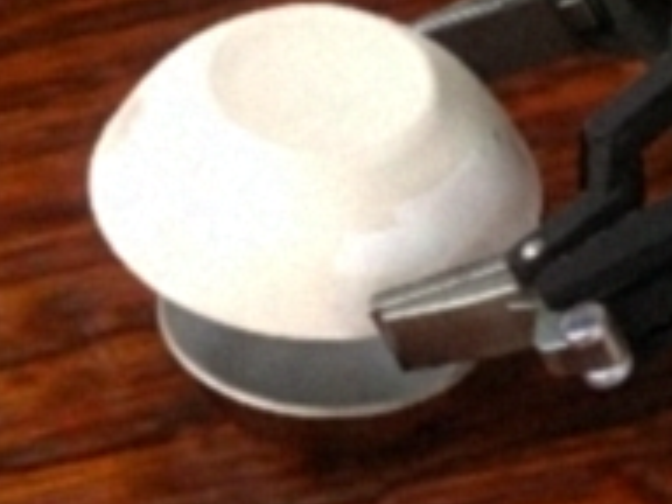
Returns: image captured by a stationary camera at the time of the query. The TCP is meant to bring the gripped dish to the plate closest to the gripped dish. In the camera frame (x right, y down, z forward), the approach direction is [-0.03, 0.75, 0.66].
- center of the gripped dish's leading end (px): (315, 190)
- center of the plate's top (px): (326, 304)
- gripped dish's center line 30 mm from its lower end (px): (318, 86)
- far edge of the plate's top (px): (330, 198)
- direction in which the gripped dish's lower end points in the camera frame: [-0.03, 0.72, 0.69]
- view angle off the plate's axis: 51°
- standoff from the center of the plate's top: 35.9 mm
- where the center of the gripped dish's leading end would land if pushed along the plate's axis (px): (311, 315)

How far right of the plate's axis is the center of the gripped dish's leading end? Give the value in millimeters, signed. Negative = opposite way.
-3.4

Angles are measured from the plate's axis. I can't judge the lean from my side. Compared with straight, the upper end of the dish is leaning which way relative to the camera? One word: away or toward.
toward

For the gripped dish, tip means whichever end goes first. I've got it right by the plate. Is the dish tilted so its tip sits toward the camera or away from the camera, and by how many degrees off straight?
Tip away from the camera, 3°

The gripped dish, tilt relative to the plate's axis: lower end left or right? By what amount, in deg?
0°

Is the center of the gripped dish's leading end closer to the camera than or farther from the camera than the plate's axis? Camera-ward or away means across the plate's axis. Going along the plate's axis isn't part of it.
closer

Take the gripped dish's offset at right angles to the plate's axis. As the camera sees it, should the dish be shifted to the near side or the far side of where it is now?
the far side
